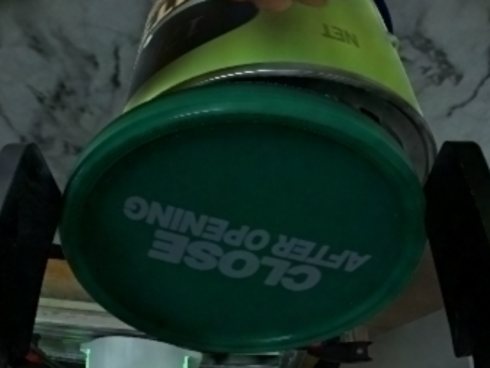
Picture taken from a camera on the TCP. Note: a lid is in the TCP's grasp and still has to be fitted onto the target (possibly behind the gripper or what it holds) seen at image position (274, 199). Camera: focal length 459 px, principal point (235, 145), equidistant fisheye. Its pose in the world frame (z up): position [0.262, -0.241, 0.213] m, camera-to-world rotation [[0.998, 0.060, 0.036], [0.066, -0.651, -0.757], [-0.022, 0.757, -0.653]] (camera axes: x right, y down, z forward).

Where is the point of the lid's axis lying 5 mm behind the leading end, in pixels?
(243, 258)

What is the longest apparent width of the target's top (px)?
332 px

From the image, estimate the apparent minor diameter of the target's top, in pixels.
201 px

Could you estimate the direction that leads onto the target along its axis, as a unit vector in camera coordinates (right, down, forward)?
[0.02, -0.76, 0.65]

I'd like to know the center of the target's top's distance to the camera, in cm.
11.7 cm

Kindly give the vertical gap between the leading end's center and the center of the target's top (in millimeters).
12.3 mm

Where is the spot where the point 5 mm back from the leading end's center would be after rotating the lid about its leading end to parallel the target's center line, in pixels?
(243, 261)

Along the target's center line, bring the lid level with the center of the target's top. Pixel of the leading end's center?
(244, 200)

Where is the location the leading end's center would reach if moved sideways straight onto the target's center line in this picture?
(276, 242)

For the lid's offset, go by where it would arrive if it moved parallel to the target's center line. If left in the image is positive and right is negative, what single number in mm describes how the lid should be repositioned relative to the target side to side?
-7.8 mm

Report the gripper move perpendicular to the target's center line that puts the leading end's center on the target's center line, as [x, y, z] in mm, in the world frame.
[7.8, 1.0, 0.0]

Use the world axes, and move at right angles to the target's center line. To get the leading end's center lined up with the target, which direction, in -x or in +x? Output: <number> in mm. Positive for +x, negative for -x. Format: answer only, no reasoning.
7.8

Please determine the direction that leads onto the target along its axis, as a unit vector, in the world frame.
[0.00, 0.00, -1.00]

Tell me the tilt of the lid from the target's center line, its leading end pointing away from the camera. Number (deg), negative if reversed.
13

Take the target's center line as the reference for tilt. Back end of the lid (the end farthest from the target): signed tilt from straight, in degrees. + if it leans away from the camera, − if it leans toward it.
-13°

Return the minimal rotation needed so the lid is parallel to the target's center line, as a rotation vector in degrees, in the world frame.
[13, 1, 0]
